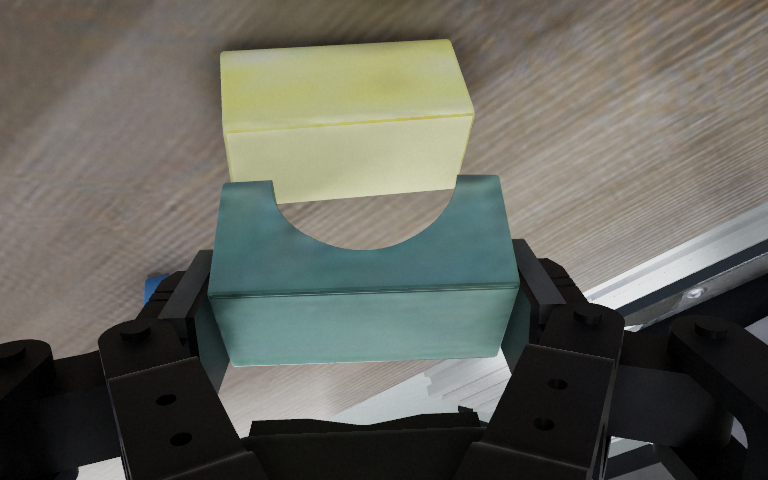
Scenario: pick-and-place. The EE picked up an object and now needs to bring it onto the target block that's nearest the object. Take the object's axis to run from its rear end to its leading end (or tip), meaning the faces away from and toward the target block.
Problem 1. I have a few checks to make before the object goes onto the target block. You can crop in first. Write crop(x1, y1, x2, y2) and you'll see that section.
crop(90, 30, 490, 430)
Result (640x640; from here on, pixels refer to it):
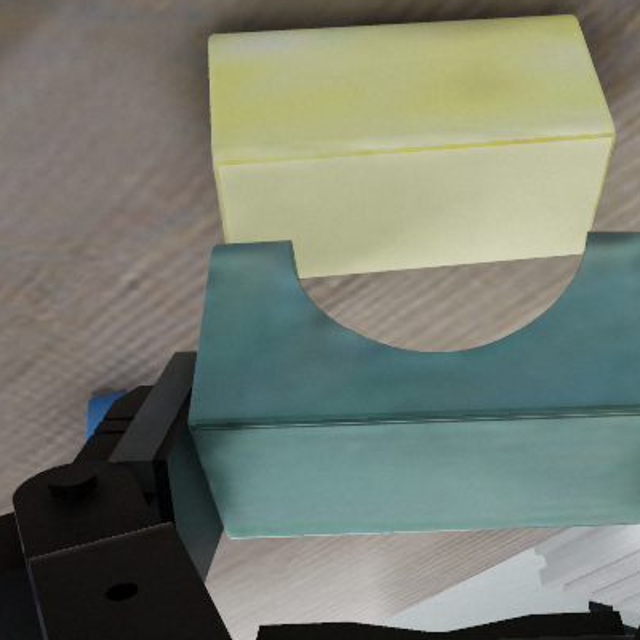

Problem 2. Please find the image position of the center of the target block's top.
(417, 215)

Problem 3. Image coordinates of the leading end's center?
(434, 304)

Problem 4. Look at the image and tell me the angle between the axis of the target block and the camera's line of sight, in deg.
49 degrees

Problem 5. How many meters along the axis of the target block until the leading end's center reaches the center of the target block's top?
0.018 m

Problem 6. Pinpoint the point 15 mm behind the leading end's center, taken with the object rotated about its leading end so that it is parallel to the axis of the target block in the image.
(449, 390)

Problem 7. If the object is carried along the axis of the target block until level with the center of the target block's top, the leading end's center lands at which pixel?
(418, 215)

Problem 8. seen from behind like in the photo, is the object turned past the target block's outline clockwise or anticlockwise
anticlockwise

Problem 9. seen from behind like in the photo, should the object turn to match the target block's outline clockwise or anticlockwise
clockwise

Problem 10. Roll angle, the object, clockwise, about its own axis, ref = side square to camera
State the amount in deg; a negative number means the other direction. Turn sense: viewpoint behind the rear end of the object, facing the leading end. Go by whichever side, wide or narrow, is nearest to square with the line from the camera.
0

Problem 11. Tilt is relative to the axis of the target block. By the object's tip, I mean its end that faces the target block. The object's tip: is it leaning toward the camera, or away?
away

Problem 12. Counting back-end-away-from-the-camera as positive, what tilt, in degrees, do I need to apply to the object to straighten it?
4 degrees

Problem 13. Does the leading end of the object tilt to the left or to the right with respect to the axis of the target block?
Right

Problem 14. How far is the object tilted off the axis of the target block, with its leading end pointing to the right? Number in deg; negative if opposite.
7

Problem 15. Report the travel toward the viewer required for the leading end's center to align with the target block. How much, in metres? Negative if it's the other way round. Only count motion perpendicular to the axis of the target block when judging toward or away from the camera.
0.000
